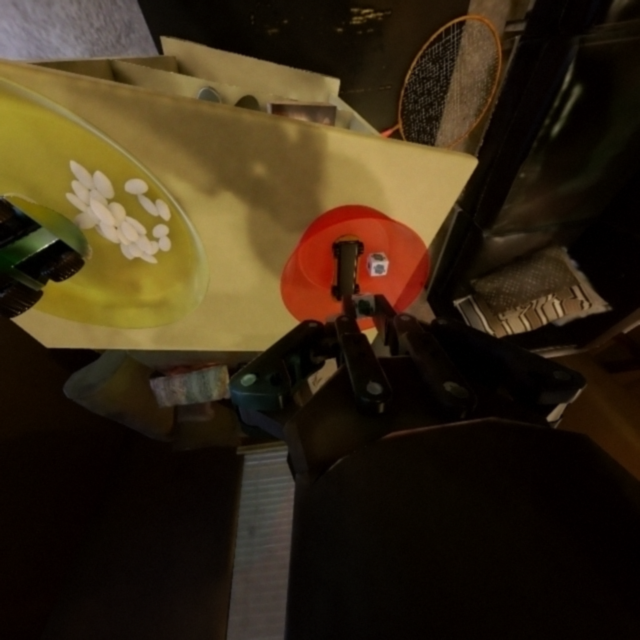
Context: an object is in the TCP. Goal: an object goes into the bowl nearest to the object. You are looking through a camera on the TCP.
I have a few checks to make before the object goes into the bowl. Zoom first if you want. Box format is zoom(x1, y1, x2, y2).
zoom(150, 150, 460, 460)
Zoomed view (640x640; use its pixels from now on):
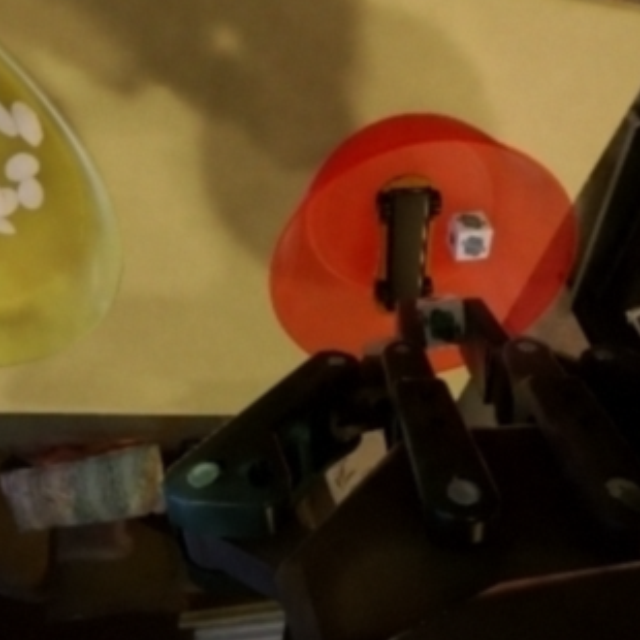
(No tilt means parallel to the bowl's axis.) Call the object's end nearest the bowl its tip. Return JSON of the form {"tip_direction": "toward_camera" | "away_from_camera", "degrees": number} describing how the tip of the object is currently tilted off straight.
{"tip_direction": "away_from_camera", "degrees": 36}
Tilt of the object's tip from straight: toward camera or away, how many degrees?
Away, 36°
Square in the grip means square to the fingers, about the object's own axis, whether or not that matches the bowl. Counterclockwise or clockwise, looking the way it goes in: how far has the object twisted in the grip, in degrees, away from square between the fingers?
counterclockwise, 9 degrees
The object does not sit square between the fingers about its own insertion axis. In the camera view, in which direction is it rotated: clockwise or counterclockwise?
Counterclockwise
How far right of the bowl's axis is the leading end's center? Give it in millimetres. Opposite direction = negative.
0.7
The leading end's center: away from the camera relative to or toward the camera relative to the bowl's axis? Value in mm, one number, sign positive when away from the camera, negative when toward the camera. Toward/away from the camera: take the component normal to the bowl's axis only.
0.3
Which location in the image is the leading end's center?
(433, 317)
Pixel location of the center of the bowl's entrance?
(422, 286)
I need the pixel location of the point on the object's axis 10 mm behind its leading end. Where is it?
(438, 322)
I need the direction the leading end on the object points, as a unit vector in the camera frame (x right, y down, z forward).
[-0.01, -0.23, 0.97]
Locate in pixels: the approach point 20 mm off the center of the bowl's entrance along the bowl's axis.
(432, 322)
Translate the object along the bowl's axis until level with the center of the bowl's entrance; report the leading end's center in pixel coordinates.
(423, 286)
